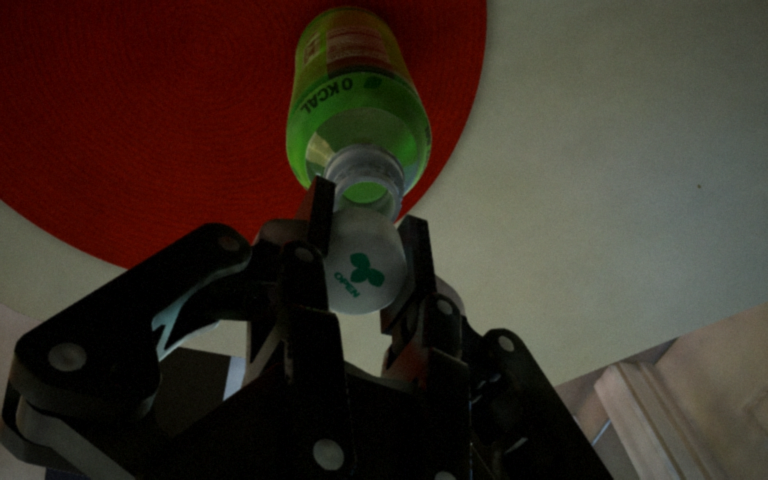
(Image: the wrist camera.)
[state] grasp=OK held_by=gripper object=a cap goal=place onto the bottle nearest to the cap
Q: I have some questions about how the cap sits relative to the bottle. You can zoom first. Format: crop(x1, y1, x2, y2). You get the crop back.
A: crop(240, 100, 470, 330)
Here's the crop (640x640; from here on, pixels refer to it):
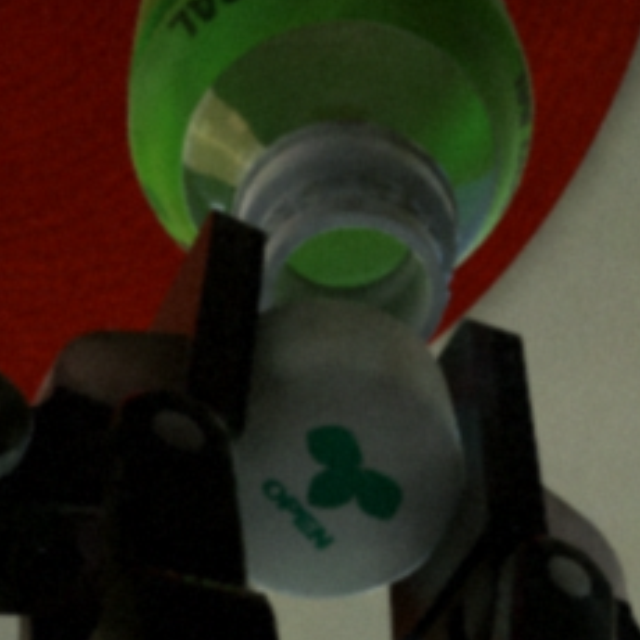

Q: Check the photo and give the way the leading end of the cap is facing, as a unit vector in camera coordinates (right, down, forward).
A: [-0.10, -0.48, 0.87]

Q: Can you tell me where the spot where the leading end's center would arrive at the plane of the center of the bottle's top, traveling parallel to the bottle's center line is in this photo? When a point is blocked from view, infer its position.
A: [307, 275]

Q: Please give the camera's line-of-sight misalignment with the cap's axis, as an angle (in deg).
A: 30°

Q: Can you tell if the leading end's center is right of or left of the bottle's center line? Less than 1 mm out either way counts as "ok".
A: Left

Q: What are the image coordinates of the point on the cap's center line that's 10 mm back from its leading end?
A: [324, 456]

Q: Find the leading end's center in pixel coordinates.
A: [318, 411]

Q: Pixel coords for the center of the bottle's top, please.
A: [352, 297]

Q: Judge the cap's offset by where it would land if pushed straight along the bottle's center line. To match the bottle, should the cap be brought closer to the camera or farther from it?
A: Farther

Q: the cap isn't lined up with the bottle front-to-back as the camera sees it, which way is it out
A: forward, toward the camera
